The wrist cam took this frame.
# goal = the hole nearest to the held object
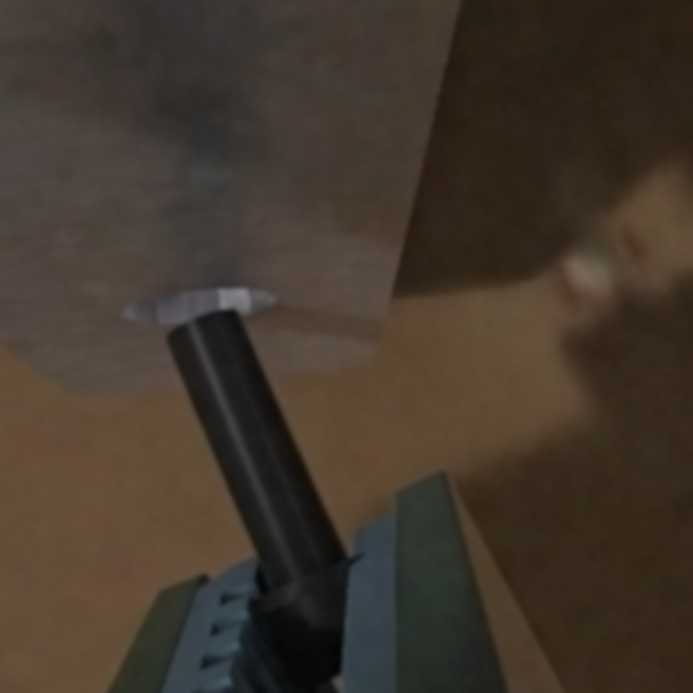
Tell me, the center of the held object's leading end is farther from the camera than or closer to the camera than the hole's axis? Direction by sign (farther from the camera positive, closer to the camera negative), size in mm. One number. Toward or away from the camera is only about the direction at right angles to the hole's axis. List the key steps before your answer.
Leading end at (201, 325), hole at (199, 307)
Gap along the axis ≈ 1.6 mm
Pushed straight in, it lands at (199, 300)
Its miss has a component of 6.5 px closer to the camera
Scale that way ≈ 3.19 px/mm
Offset = 6.5 / 3.19 = 2.0 mm
Answer: -2.0

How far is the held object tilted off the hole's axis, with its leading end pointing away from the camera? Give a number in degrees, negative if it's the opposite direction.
4

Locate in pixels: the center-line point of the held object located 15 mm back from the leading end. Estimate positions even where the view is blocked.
(298, 546)

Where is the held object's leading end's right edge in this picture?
(239, 311)

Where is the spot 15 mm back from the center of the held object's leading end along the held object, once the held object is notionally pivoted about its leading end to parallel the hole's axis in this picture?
(230, 565)
